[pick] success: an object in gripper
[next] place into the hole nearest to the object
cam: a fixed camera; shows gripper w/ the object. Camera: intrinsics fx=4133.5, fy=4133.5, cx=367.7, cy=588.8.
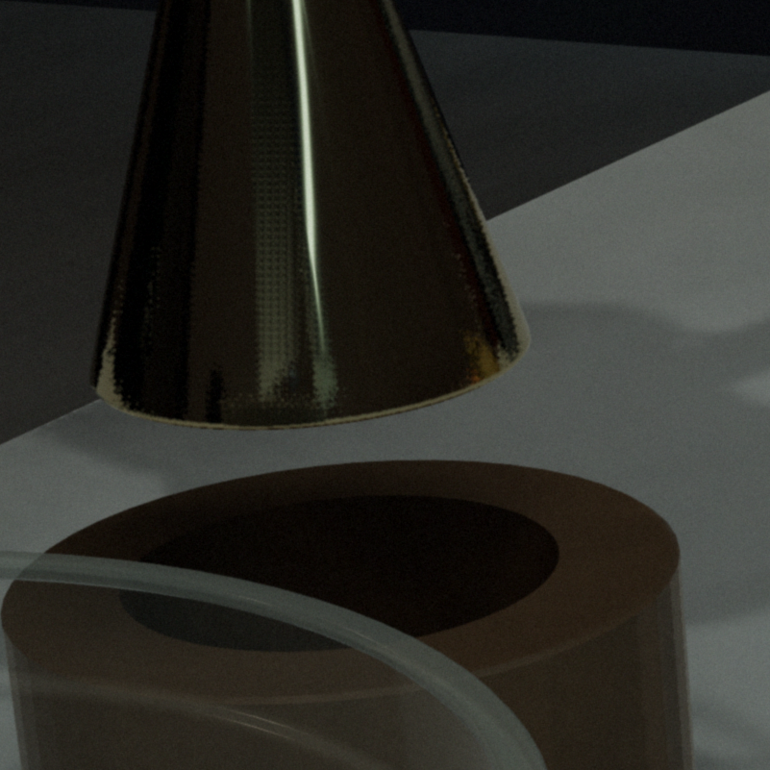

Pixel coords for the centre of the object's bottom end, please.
(310, 357)

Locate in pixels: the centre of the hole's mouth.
(339, 569)

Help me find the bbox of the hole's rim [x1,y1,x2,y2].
[119, 495, 558, 651]

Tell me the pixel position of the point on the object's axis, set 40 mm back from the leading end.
(277, 26)

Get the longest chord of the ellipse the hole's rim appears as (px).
442 px

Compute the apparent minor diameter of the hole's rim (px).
150 px

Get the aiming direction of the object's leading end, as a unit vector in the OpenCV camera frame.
[0.09, 0.93, 0.36]

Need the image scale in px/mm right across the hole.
8.3

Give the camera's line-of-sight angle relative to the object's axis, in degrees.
72°

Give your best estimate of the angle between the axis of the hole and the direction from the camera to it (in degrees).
70°

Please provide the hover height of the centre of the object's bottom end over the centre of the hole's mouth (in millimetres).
27.0 mm

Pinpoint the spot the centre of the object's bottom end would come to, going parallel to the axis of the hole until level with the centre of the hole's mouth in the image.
(332, 571)

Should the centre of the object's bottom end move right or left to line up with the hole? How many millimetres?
right, 0.9 mm

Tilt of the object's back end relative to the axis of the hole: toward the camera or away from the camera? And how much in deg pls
toward, 1°

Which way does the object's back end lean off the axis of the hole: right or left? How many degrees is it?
0°

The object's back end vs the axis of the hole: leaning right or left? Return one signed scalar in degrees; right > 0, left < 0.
0

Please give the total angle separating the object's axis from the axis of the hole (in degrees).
1°

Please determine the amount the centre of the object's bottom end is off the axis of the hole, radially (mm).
0.9 mm
